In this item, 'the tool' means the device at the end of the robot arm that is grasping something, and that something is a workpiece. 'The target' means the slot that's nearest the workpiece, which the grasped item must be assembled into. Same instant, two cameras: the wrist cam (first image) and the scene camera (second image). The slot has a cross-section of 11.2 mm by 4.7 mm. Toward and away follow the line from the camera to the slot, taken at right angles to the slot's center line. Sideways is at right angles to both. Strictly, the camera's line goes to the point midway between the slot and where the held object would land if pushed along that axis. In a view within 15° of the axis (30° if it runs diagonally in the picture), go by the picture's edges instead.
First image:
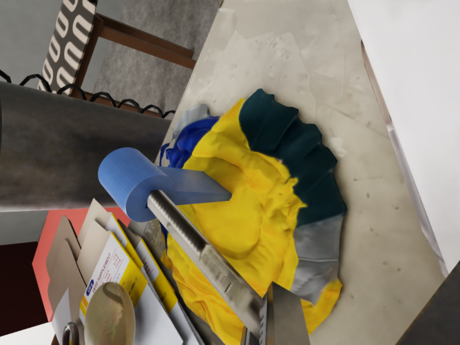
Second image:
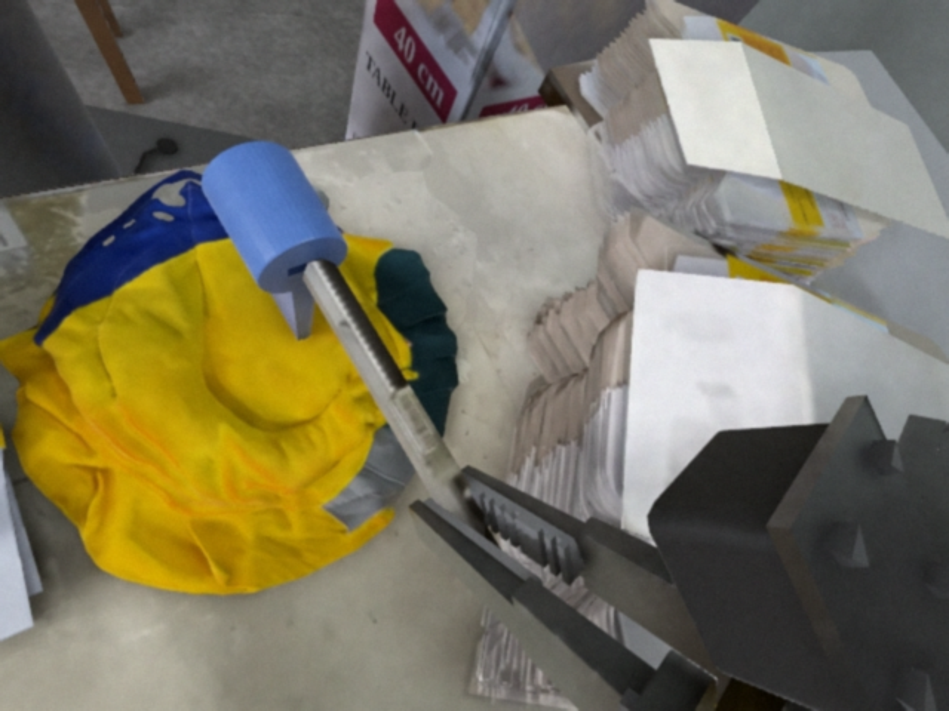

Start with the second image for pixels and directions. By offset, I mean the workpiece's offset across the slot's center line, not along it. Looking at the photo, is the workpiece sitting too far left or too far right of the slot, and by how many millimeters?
Too far right, 3.0 mm
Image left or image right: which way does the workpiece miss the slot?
Image right
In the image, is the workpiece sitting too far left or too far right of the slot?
Right
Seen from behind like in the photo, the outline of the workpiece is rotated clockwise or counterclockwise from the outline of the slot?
clockwise
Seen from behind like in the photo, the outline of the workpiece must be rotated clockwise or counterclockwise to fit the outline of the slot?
counterclockwise
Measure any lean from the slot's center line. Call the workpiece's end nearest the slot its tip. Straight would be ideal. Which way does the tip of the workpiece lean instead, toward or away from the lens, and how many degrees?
Away from the lens, 3.0°
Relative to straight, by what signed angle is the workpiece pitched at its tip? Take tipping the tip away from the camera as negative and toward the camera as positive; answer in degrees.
-3.0°
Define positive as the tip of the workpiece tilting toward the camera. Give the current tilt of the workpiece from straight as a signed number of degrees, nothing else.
-3.0
